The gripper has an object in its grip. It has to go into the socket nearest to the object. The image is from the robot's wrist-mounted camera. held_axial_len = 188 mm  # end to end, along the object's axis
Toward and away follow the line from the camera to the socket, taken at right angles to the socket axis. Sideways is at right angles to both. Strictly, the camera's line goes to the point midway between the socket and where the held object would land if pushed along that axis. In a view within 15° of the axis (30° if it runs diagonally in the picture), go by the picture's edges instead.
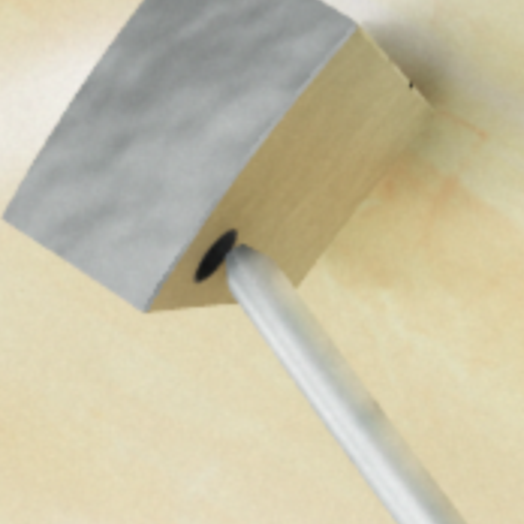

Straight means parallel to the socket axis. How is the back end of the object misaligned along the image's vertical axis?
Tilted down

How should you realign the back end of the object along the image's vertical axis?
Tilt it up

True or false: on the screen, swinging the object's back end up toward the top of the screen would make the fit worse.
False

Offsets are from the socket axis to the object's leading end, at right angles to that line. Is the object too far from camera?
No

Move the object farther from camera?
Yes

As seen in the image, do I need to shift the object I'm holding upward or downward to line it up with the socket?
downward

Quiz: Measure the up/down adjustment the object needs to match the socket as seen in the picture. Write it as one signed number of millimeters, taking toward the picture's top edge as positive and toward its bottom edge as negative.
-1.8 mm

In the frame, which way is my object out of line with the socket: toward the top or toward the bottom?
top
